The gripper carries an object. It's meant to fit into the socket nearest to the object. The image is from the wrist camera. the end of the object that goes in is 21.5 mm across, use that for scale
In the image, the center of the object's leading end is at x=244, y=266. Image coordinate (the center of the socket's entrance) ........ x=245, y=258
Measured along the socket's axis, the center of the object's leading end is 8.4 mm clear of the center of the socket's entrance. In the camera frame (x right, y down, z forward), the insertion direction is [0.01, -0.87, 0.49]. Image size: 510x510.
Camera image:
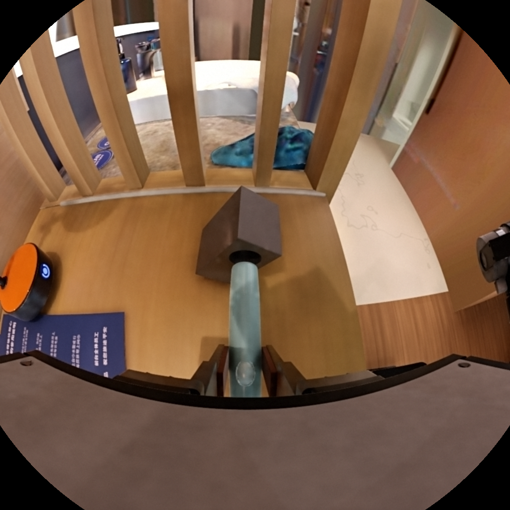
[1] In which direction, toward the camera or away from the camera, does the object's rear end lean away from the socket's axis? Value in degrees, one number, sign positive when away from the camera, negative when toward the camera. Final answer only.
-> 0
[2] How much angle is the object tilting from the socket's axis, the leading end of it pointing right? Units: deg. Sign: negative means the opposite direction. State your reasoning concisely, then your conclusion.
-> Leading end at x=244, y=266
50 mm back along its center line: x=244, y=331
If it were straight, that would be at x=242, y=331
The difference has a component of 2.1 px right
At about 1.46 px/mm, that's 2.1 / 1.46 = 1.4 mm
Its rear end leans asin(1.4 / 50) = 2° that way, so its leading end points left
Answer: -2
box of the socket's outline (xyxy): [228, 250, 261, 266]
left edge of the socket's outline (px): x=228, y=258
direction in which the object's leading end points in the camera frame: [-0.02, -0.87, 0.49]
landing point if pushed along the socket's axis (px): x=245, y=256
